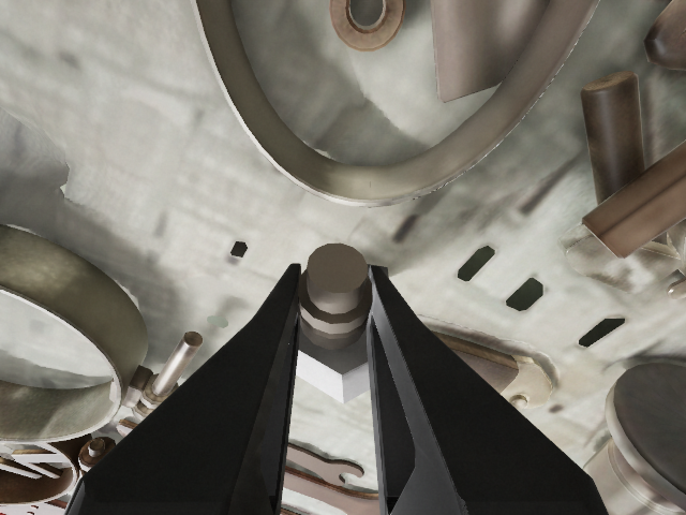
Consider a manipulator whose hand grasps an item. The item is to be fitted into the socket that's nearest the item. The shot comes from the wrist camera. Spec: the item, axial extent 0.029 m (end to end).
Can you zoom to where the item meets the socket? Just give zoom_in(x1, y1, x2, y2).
zoom_in(220, 220, 420, 420)
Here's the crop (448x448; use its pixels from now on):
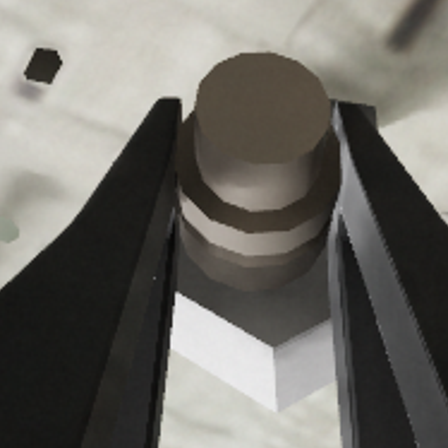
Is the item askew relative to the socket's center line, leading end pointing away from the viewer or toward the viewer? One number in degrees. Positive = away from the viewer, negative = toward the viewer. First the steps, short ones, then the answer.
Leading end at [253, 219]
20 mm back along its center line: [261, 145]
If it were straight, that would be at [246, 132]
The difference has a component of 12.9 px toward the viewer
At about 6.34 px/mm, that's 12.9 / 6.34 = 2.0 mm
Its back end leans asin(2.0 / 20) = 6° that way, so its leading end points away from the viewer
=> 6
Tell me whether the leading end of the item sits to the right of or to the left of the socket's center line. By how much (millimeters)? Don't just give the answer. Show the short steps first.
Leading end at [253, 219], socket at [277, 219]
Gap along the axis ≈ 4.0 mm
Pushed straight in, it lands at [254, 234]
Its miss has a component of 23.2 px to the left
Scale that way ≈ 6.72 px/mm
Offset = 23.2 / 6.72 = 3.5 mm
=> 3.5 mm left
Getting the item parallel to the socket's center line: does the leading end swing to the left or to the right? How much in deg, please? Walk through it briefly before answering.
Leading end at [253, 219]
20 mm back along its center line: [261, 145]
If it were straight, that would be at [246, 132]
The difference has a component of 13.8 px to the right
At about 7.97 px/mm, that's 13.8 / 7.97 = 1.7 mm
Its back end leans asin(1.7 / 20) = 5° that way, so its leading end points to the left
=> 5° right
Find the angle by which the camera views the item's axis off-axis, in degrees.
27
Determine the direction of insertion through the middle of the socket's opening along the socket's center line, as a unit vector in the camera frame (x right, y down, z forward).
[0.02, 0.66, 0.75]
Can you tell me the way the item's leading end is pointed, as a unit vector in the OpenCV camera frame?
[-0.07, 0.59, 0.81]
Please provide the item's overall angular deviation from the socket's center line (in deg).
8
